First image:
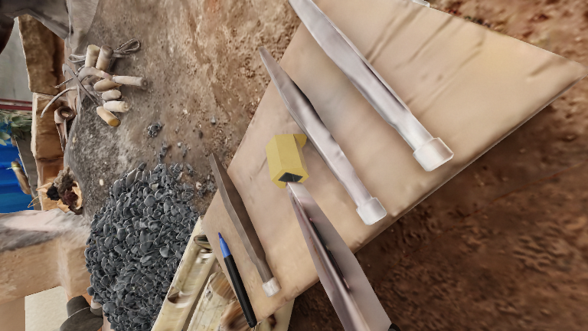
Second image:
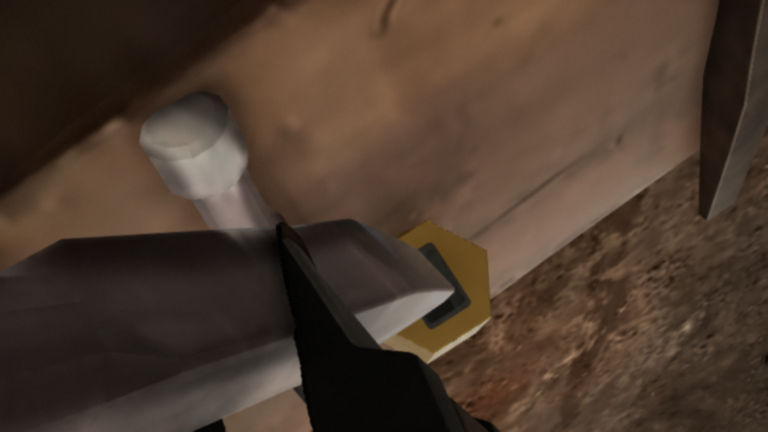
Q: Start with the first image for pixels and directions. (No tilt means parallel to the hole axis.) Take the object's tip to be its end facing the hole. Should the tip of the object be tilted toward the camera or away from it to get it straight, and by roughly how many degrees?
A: Toward the camera, 15°
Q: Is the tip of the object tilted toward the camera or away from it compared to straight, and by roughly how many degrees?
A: Away from the camera, 15°
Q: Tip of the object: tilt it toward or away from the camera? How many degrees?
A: Toward, 15°
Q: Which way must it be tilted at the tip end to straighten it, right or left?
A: right
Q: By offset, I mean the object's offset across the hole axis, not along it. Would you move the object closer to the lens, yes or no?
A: Yes
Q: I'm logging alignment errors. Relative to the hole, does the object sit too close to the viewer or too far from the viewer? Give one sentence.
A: It sits too far from the viewer.
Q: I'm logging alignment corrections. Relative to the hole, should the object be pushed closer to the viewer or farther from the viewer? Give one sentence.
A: It should be pushed closer to the viewer.
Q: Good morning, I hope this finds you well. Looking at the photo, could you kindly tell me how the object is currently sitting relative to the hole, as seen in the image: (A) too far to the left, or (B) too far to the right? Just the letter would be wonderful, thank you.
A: B
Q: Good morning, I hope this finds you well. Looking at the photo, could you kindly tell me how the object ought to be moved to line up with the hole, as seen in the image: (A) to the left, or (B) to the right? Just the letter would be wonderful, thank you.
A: A
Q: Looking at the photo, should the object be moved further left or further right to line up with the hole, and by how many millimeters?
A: Further left, 1.2 mm
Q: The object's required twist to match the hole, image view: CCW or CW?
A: CW
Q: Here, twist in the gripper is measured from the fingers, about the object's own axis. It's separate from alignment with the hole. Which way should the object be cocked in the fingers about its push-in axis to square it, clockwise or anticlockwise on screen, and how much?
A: clockwise, 10°
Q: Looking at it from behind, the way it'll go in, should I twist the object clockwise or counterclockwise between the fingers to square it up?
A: clockwise
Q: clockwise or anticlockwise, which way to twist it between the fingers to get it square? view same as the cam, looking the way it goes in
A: clockwise
